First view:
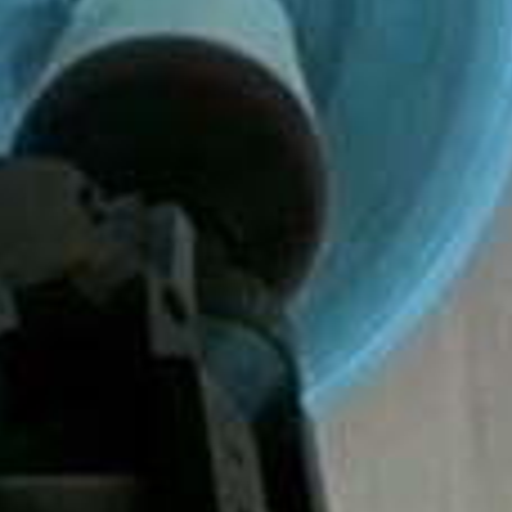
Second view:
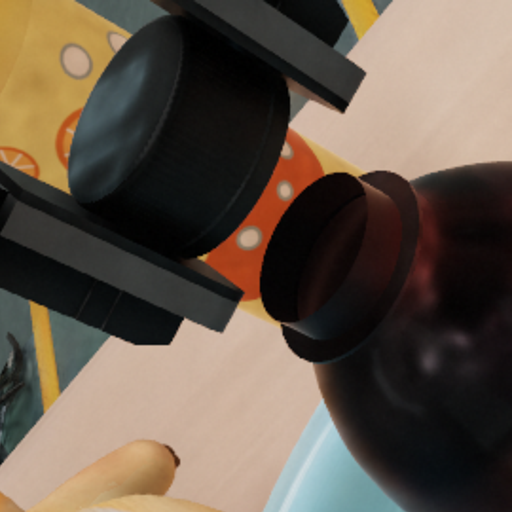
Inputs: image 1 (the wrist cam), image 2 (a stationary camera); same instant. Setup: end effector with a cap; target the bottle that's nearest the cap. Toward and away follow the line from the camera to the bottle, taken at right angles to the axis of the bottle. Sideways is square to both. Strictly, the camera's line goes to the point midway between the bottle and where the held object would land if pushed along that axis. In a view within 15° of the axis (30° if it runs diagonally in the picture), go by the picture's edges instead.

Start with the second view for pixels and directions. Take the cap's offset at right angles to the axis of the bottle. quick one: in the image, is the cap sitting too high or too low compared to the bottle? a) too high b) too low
a

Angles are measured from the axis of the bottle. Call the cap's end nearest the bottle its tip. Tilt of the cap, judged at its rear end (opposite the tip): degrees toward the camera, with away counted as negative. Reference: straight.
-2°

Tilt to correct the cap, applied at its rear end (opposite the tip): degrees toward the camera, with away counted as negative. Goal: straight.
2°

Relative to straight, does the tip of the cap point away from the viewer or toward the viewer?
toward

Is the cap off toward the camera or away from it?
away
